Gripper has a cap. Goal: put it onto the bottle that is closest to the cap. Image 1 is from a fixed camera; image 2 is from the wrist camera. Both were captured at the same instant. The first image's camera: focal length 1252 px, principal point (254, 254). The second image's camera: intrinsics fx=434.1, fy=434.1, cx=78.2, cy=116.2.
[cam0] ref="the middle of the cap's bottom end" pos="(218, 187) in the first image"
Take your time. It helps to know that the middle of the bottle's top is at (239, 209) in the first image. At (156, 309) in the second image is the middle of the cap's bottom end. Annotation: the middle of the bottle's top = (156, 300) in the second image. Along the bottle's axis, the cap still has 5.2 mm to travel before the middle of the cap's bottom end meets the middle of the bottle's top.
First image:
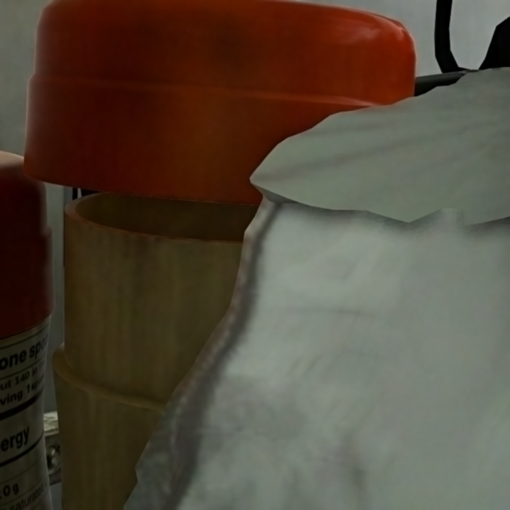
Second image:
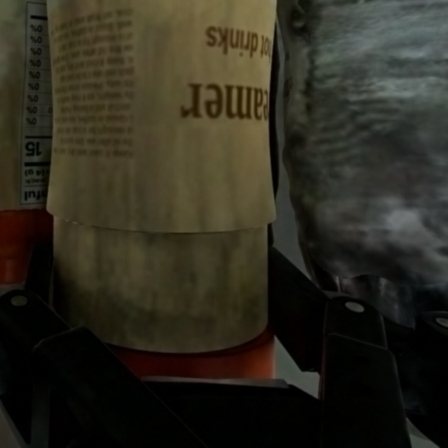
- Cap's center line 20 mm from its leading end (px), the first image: (225, 83)
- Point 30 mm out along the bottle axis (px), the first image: (245, 57)
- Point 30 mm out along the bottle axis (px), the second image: (157, 393)
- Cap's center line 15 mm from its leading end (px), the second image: (155, 355)
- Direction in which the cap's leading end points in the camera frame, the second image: [0.04, -0.99, 0.12]
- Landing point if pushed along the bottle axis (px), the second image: (156, 293)
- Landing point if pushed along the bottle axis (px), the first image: (217, 213)
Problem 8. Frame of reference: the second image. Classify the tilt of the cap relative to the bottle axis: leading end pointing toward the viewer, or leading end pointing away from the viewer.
Away
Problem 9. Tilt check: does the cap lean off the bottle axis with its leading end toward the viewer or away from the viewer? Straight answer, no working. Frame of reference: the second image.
Away
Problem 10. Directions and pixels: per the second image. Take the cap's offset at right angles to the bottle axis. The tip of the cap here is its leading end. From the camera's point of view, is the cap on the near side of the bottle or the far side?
The far side.
